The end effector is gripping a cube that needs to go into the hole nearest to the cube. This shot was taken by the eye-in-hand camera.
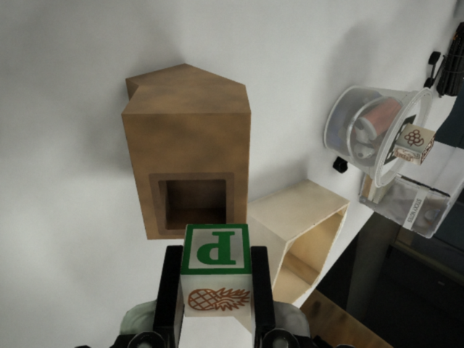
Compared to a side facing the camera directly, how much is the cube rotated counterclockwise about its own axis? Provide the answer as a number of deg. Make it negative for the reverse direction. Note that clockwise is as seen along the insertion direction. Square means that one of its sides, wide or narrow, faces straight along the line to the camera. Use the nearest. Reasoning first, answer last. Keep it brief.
Across its leading end, its midline runs from [188, 245] to [248, 244]
Square to the camera, that would run from [188, 244] to [247, 245]
So it's rolled about 2° counterclockwise
Answer: 2
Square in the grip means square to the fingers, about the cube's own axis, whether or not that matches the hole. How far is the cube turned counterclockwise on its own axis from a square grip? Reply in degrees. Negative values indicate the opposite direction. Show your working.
Across its leading end, its midline runs from [188, 245] to [248, 244]
Square in the fingers, that would run from [188, 244] to [248, 244]
So it's rolled about 0°
Answer: 0
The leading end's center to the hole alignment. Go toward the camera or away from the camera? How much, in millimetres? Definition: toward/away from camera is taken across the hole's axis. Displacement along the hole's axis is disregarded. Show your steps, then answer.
Leading end at [218, 244], hole at [194, 205]
Gap along the axis ≈ 16.8 mm
Pushed straight in, it lands at [218, 221]
Its miss has a component of 14.6 px away from the camera
Scale that way ≈ 1.42 px/mm
Offset = 14.6 / 1.42 = 10.3 mm
Answer: 10.3 mm toward
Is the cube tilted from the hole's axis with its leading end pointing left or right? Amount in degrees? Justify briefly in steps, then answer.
Leading end at [218, 244]
20 mm back along its center line: [217, 278]
If it were straight, that would be at [218, 278]
The difference has a component of 0.8 px left
At about 2.25 px/mm, that's 0.8 / 2.25 = 0.4 mm
Its rear end leans asin(0.4 / 20) = 1° that way, so its leading end points right
Answer: 1° right
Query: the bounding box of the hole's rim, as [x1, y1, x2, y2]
[157, 179, 226, 229]
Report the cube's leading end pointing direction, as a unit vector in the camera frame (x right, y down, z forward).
[-0.02, -0.57, 0.82]
